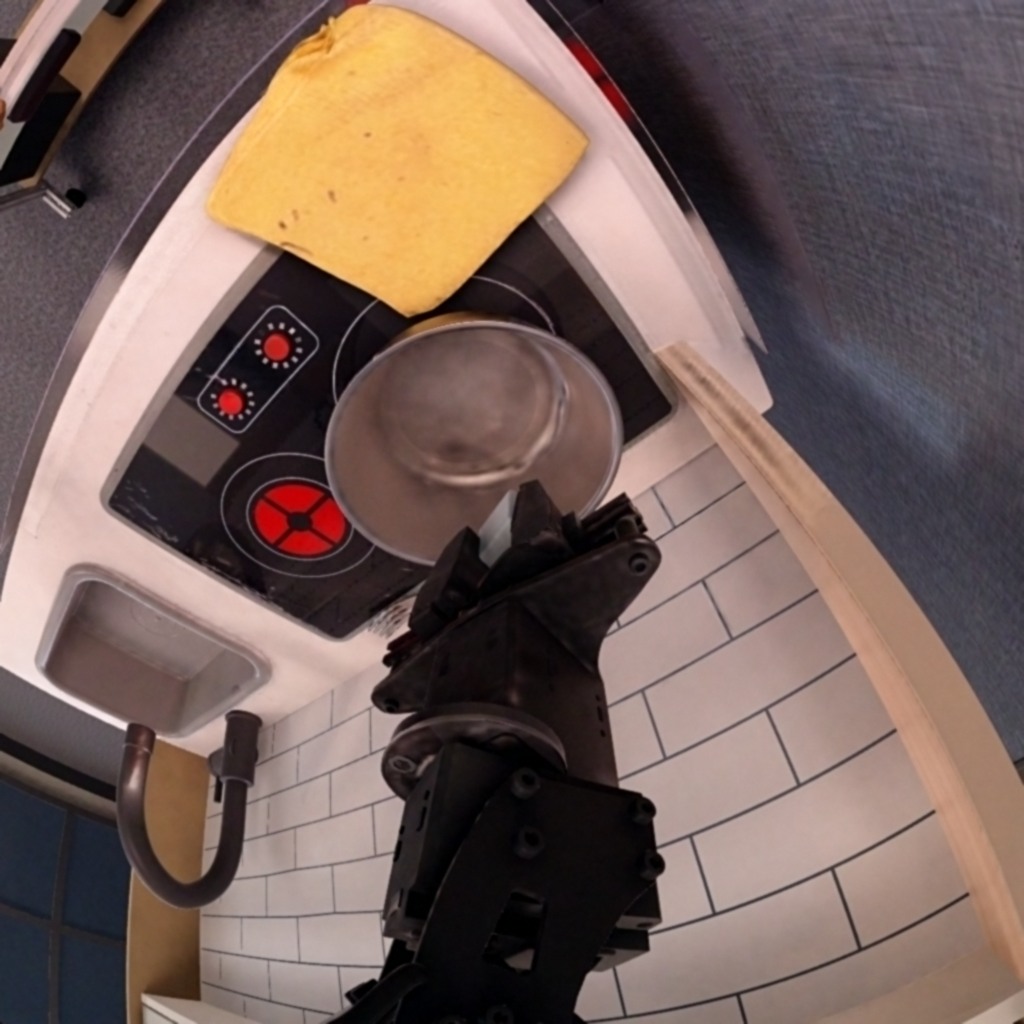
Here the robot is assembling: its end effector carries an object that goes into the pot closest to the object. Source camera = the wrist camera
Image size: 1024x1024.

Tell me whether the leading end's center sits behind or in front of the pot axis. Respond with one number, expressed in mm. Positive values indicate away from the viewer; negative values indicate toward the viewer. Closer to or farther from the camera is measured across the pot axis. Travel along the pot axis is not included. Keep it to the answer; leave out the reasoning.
26
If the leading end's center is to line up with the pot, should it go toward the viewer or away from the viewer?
toward
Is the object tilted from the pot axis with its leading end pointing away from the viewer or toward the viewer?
away
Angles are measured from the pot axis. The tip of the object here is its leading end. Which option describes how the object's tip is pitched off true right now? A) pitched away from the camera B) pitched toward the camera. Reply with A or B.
A
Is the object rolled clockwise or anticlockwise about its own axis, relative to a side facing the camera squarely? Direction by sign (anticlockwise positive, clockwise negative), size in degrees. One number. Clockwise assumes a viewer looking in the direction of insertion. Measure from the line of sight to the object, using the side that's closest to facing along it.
-34.8
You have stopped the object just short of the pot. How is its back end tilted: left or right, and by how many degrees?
Left, 7.2°
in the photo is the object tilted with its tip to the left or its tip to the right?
right
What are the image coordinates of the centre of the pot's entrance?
(477, 465)
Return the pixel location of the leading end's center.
(518, 524)
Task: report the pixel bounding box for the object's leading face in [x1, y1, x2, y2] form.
[477, 487, 560, 558]
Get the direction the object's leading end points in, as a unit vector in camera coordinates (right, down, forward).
[0.01, -0.48, 0.88]
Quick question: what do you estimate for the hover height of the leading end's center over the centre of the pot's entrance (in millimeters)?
10 mm
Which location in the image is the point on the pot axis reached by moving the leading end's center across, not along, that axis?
(480, 480)
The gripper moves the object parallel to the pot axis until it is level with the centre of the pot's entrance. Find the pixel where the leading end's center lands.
(514, 508)
